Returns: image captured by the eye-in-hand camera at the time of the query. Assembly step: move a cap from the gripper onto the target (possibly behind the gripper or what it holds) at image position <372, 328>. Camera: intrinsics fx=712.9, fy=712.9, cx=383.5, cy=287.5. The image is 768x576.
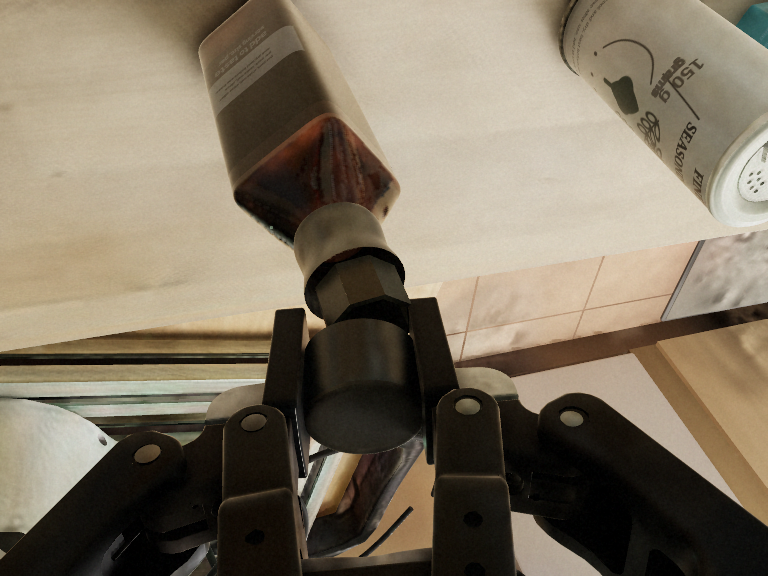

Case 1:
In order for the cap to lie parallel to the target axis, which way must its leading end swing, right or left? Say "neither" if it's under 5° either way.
left
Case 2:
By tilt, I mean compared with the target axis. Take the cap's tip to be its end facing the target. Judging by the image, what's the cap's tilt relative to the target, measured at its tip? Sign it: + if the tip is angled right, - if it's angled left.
12°
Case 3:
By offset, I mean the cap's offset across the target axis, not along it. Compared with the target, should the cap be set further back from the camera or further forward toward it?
Further forward
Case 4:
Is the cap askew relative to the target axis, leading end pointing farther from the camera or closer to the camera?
farther
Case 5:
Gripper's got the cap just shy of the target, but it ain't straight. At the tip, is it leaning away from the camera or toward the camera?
Away
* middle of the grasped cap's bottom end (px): (360,357)
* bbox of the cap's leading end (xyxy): [303, 318, 416, 391]
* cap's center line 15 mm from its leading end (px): (363,409)
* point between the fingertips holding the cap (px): (360,336)
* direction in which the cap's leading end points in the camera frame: [-0.07, -0.70, 0.71]
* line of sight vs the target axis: 50°
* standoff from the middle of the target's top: 6.4 mm
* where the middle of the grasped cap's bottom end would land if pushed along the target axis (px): (353,337)
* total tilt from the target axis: 12°
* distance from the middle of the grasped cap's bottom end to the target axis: 4.9 mm
